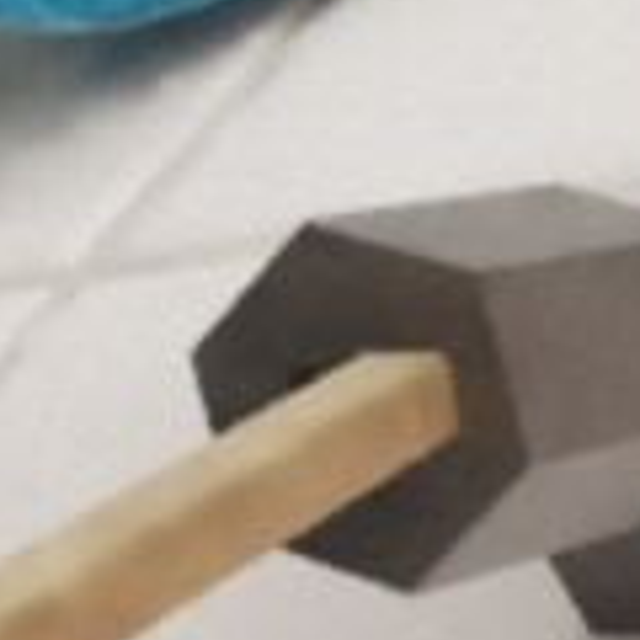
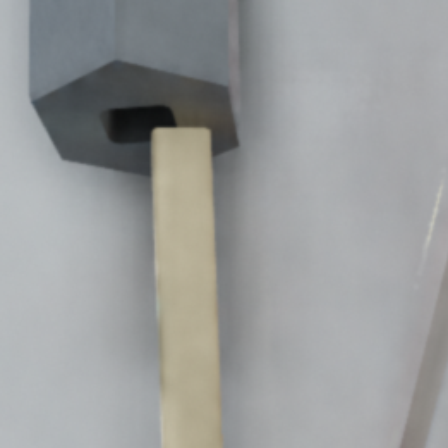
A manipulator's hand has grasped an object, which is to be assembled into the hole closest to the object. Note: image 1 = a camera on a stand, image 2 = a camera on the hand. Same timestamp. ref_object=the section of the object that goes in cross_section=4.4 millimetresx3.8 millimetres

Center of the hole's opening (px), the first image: (354, 407)
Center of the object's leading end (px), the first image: (405, 396)
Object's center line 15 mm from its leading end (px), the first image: (249, 489)
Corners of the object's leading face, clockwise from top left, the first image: (352, 354), (447, 352), (460, 438), (364, 439)
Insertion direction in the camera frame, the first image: [0.66, -0.05, 0.75]
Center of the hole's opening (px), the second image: (139, 125)
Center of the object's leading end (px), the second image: (180, 137)
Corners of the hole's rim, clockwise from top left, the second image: (96, 110), (170, 104), (180, 139), (111, 144)
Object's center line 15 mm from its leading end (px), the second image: (187, 334)
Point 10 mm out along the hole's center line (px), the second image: (140, 249)
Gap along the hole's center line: 1.2 mm
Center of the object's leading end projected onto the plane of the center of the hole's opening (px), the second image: (180, 122)
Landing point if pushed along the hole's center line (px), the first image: (418, 393)
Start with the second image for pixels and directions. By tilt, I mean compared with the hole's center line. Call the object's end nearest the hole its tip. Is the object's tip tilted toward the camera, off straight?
Yes.
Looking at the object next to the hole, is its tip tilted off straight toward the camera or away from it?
Its tip is tilted off toward the camera.
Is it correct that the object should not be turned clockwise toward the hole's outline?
Yes
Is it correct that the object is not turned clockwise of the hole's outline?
No
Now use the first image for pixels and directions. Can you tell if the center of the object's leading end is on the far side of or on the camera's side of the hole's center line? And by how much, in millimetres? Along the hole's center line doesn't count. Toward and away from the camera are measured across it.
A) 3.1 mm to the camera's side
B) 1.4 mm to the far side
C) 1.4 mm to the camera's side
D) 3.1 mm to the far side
A
